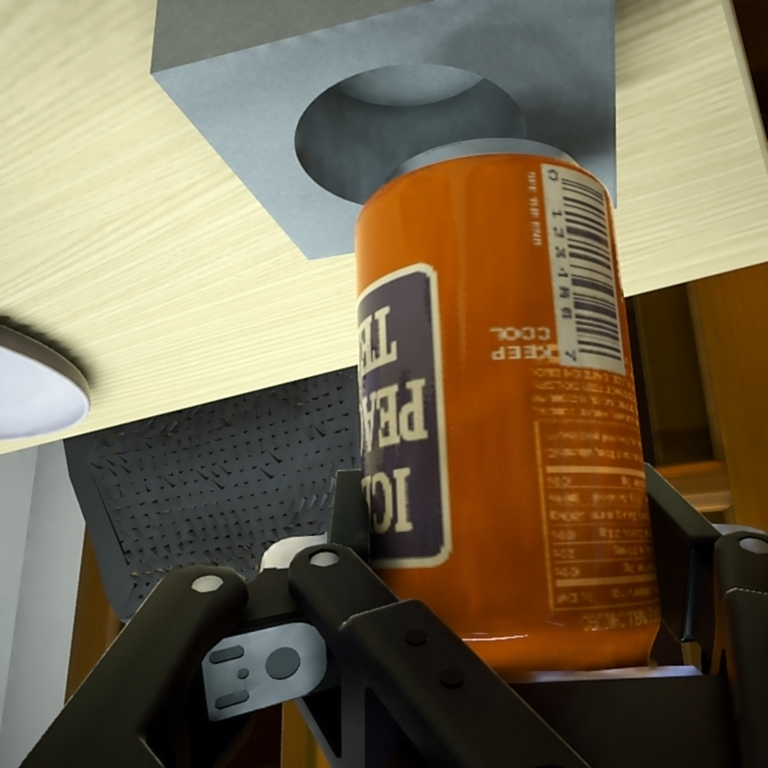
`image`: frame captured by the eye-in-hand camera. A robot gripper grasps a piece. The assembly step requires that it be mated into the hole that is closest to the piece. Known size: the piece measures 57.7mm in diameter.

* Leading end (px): [478, 192]
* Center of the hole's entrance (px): [409, 147]
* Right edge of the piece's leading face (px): [583, 183]
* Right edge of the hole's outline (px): [526, 138]
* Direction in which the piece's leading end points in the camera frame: [-0.04, -0.97, 0.23]
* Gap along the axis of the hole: 0.0213 m
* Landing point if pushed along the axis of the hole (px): [473, 115]
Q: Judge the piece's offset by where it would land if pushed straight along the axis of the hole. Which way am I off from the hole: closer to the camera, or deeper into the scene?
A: Closer to the camera.
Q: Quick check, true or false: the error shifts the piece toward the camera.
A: True
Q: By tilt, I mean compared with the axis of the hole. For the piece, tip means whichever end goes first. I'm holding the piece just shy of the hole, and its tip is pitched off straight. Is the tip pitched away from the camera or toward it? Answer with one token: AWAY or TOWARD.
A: TOWARD
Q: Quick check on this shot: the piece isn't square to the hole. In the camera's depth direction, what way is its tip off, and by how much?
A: Toward the camera, 5°
